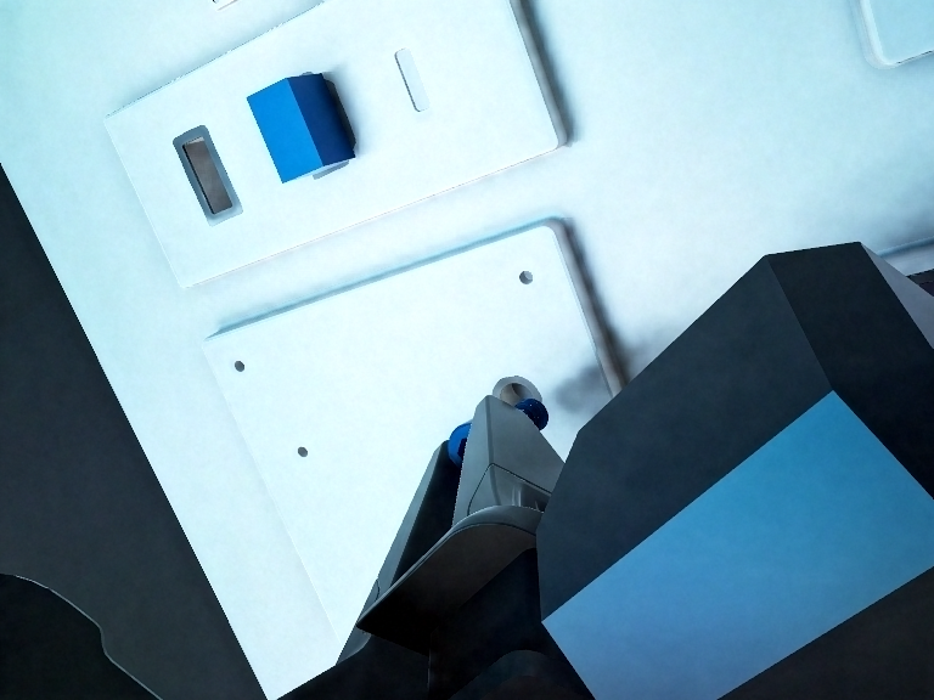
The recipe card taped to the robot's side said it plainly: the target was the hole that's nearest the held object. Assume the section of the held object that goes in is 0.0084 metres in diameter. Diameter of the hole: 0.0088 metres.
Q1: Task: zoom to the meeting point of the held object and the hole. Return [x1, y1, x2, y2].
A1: [470, 340, 610, 480]
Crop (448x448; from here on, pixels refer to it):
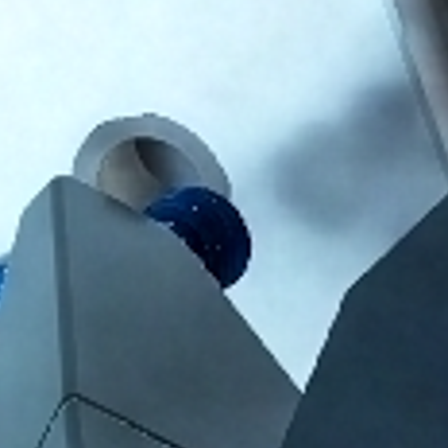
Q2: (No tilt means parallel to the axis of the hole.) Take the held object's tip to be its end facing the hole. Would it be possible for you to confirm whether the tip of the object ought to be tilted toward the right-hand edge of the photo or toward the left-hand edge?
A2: It ought to be tilted toward the left-hand edge.
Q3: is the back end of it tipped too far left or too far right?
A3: left
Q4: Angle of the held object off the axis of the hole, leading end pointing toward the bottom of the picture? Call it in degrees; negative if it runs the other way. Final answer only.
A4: 6
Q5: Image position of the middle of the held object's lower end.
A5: [202, 238]
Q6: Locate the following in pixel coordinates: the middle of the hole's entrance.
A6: [149, 189]
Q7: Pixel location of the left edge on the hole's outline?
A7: [96, 181]
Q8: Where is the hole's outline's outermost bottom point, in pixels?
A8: [148, 240]
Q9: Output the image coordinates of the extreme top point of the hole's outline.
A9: [151, 137]
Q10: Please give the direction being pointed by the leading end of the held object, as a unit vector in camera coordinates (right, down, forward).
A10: [0.52, -0.21, 0.83]
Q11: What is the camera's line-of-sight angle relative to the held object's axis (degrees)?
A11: 32
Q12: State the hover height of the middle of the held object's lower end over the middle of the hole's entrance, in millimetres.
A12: 10.6
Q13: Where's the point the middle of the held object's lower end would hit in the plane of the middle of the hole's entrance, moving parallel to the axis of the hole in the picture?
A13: [239, 182]
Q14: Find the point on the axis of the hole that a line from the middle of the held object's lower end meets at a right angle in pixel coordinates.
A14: [109, 244]
